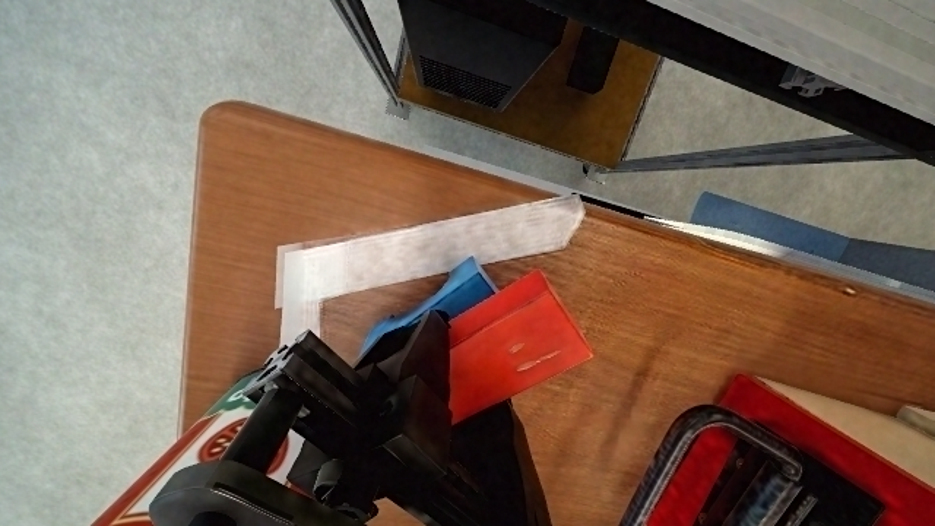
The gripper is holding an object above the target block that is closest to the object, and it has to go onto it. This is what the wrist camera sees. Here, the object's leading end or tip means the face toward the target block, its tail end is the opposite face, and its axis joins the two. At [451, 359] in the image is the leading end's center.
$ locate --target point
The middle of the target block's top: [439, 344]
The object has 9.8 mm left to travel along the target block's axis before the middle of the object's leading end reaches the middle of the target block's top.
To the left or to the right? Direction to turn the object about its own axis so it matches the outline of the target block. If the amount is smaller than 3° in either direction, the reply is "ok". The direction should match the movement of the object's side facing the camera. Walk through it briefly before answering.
Across its leading end, its midline runs from [361, 408] to [560, 298]
Matched to the target block, that would run from [362, 409] to [559, 297]
So it's rolled about 1° to the right
Answer: ok
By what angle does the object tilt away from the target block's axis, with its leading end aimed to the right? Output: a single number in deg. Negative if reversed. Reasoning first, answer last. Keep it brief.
Leading end at [451, 359]
10 mm back along its center line: [450, 380]
If it were straight, that would be at [452, 375]
The difference has a component of 2.5 px to the left
At about 3.03 px/mm, that's 2.5 / 3.03 = 0.8 mm
Its tail end leans asin(0.8 / 10) = 5° that way, so its leading end points to the right
Answer: 5
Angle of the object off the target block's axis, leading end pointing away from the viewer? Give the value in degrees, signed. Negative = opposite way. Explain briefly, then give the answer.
Leading end at [451, 359]
10 mm back along its center line: [450, 380]
If it were straight, that would be at [452, 375]
The difference has a component of 4.7 px away from the viewer
At about 2.64 px/mm, that's 4.7 / 2.64 = 1.8 mm
Its tail end leans asin(1.8 / 10) = 10° that way, so its leading end points toward the viewer
Answer: -10
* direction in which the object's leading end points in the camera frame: [0.00, -0.42, 0.91]
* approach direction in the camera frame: [-0.08, -0.25, 0.96]
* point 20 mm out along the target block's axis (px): [438, 375]
